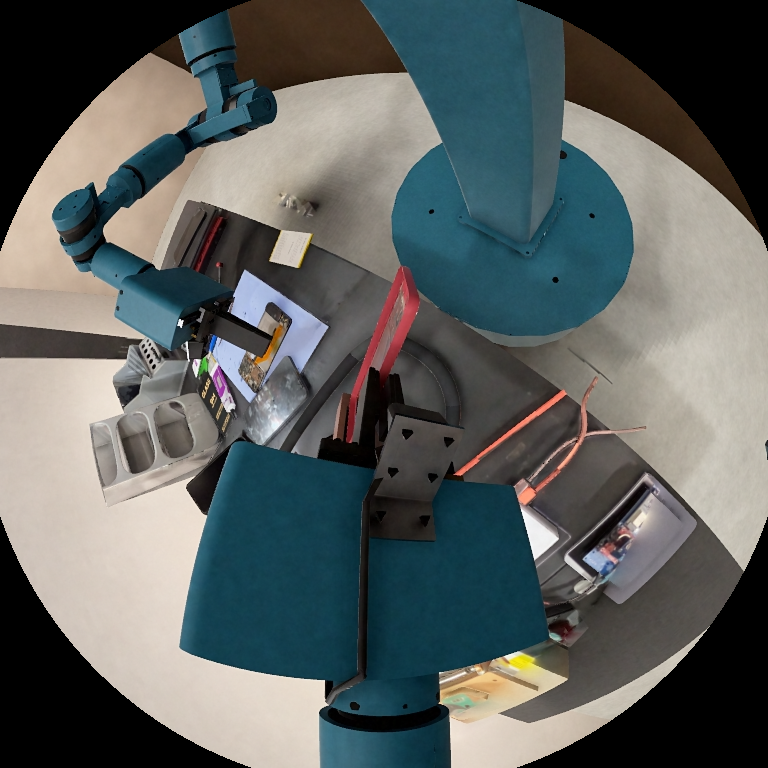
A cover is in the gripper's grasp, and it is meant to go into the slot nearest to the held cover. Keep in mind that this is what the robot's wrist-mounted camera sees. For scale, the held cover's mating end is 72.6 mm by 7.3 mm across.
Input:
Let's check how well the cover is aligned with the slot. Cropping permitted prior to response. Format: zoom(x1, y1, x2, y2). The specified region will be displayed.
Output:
zoom(280, 270, 560, 550)
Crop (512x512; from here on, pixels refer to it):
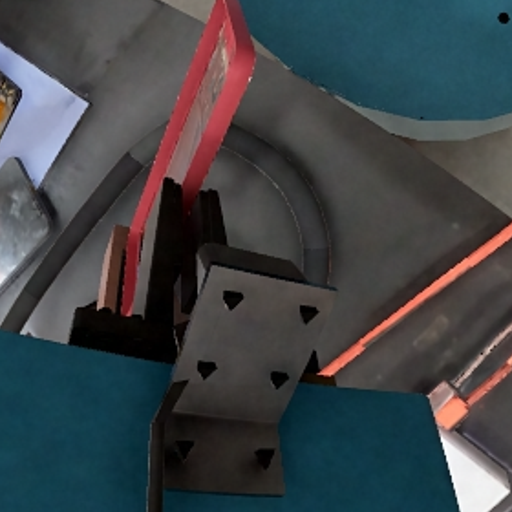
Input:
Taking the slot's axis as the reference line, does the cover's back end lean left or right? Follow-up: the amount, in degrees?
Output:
0.5 degrees right
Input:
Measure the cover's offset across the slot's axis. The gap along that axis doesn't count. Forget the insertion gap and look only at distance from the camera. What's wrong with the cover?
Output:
Too far from the camera.
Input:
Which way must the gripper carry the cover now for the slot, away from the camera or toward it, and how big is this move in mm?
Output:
Toward the camera, 10.4 mm.
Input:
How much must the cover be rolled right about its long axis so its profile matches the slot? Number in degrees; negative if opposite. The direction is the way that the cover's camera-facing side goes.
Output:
-0.6
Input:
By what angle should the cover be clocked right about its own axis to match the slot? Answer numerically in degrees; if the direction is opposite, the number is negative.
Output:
-0.6
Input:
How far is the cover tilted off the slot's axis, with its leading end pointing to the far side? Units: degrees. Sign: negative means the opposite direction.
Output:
-1.2
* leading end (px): [130, 281]
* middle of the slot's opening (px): [125, 308]
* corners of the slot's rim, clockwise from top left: [122, 255], [139, 259], [129, 371], [110, 367]
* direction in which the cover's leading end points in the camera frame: [-0.33, 0.72, 0.61]
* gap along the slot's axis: 10.4 mm
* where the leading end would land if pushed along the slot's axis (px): [126, 292]
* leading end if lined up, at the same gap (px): [130, 297]
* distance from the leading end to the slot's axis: 10.8 mm
